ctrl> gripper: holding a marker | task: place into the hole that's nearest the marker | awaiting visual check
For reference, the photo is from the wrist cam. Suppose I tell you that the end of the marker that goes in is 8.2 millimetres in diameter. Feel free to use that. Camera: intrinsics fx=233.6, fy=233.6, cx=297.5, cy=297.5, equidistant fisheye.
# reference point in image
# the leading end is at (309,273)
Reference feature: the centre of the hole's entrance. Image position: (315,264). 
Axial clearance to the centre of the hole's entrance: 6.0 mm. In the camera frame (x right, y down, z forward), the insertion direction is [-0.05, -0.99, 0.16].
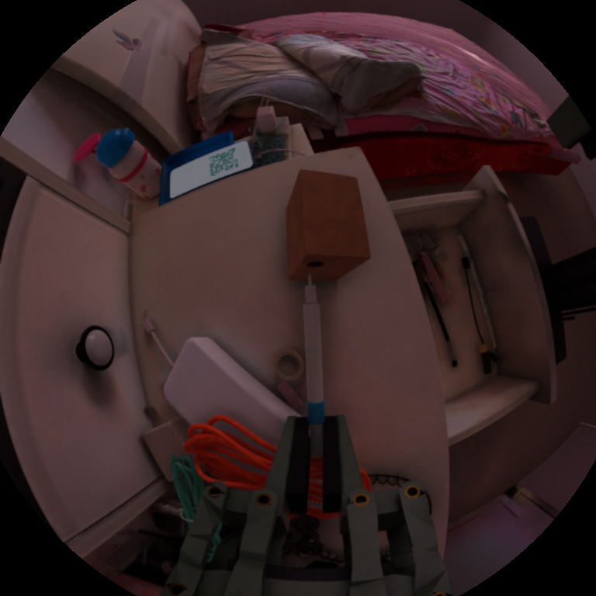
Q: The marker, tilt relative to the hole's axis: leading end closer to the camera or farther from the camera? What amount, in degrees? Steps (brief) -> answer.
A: If it were straight, the marker would be seen about 75° from end-on
It's seen about 79° from end-on
Its rear end leans 79 - 75 = 4° farther from the camera, so its leading end points closer to the camera
Answer: 4° closer
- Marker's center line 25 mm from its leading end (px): (312,322)
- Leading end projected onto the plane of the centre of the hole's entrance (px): (308,262)
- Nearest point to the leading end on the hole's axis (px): (316,275)
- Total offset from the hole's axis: 5.2 mm
